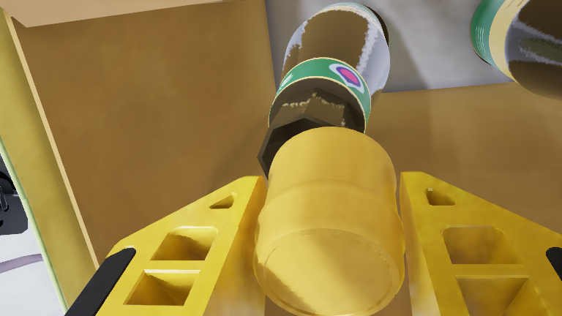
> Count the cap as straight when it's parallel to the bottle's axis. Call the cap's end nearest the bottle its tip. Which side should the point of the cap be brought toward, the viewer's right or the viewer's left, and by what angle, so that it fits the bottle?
The viewer's right, 6°
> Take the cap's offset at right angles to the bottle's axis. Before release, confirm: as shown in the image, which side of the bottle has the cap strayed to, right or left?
Right
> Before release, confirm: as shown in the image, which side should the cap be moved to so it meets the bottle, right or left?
Left
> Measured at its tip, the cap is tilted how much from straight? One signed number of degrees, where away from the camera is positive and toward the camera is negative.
-12°
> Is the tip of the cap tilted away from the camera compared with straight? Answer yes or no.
no
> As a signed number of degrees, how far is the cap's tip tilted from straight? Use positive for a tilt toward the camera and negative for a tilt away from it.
+12°
